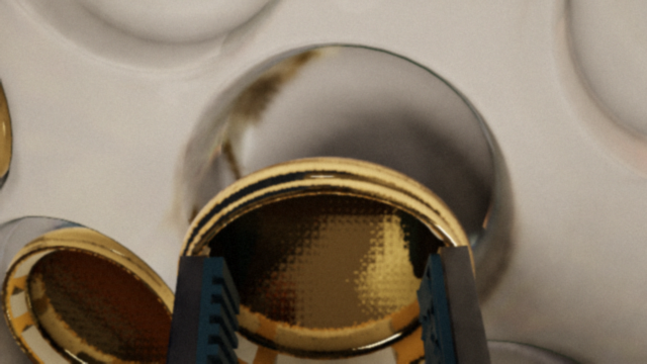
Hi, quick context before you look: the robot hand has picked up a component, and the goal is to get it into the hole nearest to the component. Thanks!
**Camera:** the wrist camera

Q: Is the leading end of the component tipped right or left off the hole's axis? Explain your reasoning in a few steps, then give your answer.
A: Leading end at (325, 268)
10 mm back along its center line: (326, 300)
If it were straight, that would be at (316, 294)
The difference has a component of 11.7 px right
At about 4.5 px/mm, that's 11.7 / 4.5 = 2.6 mm
Its rear end leans asin(2.6 / 10) = 15° that way, so its leading end points left
Answer: Left
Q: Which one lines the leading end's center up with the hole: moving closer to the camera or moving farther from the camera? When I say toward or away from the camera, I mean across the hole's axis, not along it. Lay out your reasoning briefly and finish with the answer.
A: Leading end at (325, 268), hole at (340, 213)
Gap along the axis ≈ 12.3 mm
Pushed straight in, it lands at (336, 241)
Its miss has a component of 27.9 px farther from the camera
Scale that way ≈ 3.37 px/mm
Offset = 27.9 / 3.37 = 8.3 mm
Answer: Closer
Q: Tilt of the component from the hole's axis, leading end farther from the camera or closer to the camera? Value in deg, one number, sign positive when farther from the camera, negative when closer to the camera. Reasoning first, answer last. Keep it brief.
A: Leading end at (325, 268)
10 mm back along its center line: (326, 300)
If it were straight, that would be at (316, 294)
The difference has a component of 3.2 px farther from the camera
At about 3.54 px/mm, that's 3.2 / 3.54 = 0.9 mm
Its rear end leans asin(0.9 / 10) = 5° that way, so its leading end points closer to the camera
Answer: -5
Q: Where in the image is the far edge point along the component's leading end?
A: (289, 353)
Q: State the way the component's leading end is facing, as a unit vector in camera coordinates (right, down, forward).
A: [-0.01, -0.59, 0.81]
